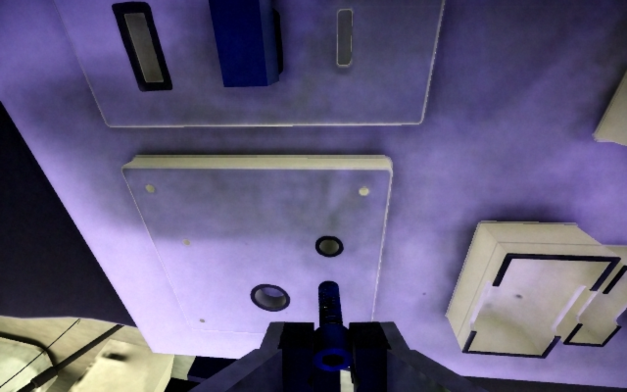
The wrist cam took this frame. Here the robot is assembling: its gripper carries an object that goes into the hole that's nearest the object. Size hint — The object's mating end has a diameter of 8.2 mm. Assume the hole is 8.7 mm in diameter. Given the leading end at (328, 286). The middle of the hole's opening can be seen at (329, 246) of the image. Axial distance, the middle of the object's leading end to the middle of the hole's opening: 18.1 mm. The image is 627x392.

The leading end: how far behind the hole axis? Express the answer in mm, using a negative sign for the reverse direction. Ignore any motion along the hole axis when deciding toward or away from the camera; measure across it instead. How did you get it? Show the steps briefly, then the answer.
Leading end at (328, 286), hole at (329, 246)
Gap along the axis ≈ 18.1 mm
Pushed straight in, it lands at (329, 255)
Its miss has a component of 8.7 px away from the viewer
Scale that way ≈ 1.65 px/mm
Offset = 8.7 / 1.65 = 5.3 mm
Answer: 5.3
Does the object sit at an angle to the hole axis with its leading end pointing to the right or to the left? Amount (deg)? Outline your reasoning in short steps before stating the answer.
Leading end at (328, 286)
20 mm back along its center line: (331, 334)
If it were straight, that would be at (326, 334)
The difference has a component of 4.7 px to the right
At about 3.0 px/mm, that's 4.7 / 3.0 = 1.6 mm
Its back end leans asin(1.6 / 20) = 5° that way, so its leading end points to the left
Answer: 5° left
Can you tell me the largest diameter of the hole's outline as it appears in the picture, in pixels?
19
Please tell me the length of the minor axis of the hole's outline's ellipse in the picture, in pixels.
15
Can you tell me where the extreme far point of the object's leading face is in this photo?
(328, 293)
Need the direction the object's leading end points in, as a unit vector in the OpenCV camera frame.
[0.00, -0.49, 0.87]
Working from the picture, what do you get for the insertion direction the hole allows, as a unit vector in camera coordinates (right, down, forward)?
[0.08, -0.49, 0.87]
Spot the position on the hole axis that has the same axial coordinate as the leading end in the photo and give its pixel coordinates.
(327, 277)
